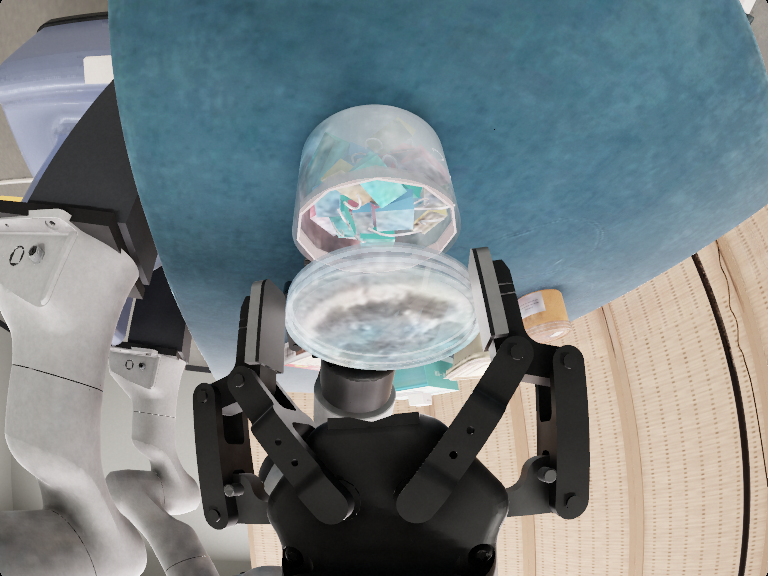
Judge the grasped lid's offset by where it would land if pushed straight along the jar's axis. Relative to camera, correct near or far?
Near
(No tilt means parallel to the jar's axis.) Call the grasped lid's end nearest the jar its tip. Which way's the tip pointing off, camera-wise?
Away from the camera.
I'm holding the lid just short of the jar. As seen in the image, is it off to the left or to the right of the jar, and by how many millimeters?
To the right, 1 mm
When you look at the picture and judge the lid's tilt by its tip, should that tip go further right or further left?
The tip should go further left.
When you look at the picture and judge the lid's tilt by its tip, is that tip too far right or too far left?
The tip is too far right.
